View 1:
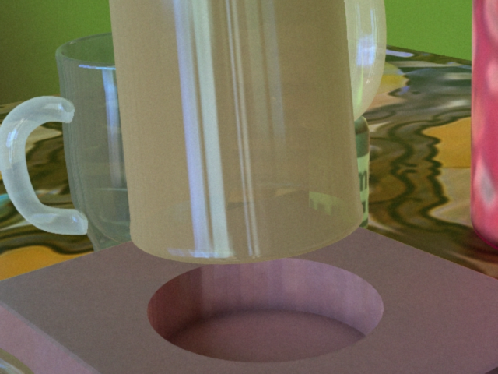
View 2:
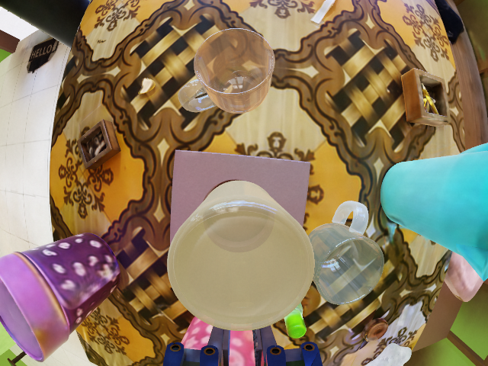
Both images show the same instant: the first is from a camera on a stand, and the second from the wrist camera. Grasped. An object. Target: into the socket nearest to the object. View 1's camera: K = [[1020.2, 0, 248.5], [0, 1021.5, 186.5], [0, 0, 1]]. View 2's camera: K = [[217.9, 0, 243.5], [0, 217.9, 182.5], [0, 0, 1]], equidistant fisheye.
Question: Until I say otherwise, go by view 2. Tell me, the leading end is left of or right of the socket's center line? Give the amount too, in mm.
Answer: right, 6.5 mm
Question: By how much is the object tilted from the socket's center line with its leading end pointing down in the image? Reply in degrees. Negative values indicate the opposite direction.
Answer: 1
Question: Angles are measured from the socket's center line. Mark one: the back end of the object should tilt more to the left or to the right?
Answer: left
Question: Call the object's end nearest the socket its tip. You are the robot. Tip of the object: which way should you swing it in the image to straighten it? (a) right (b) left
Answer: a
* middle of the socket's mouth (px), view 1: [264, 304]
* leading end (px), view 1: [246, 222]
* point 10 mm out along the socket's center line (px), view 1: [264, 277]
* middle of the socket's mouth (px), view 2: [235, 214]
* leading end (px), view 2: [238, 218]
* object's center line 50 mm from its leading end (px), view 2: [239, 231]
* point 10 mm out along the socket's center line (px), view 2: [234, 216]
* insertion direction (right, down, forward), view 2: [0.05, -0.05, 1.00]
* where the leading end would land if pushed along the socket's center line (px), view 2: [240, 213]
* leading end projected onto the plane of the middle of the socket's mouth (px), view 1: [248, 299]
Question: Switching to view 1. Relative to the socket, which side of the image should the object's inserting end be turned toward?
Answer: Left
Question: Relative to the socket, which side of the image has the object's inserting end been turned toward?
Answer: Right
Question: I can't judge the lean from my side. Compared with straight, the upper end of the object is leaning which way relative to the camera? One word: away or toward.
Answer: away
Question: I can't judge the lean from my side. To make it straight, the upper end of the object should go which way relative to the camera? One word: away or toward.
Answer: toward
